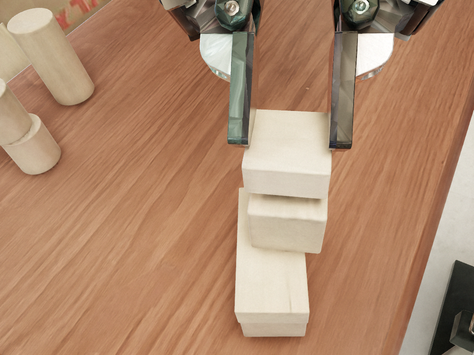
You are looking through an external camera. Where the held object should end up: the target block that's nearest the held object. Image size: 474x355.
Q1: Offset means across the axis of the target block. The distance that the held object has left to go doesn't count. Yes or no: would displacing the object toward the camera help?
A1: Yes

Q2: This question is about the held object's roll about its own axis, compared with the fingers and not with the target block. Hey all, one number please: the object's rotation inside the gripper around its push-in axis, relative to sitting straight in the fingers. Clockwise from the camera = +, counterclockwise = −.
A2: 2°
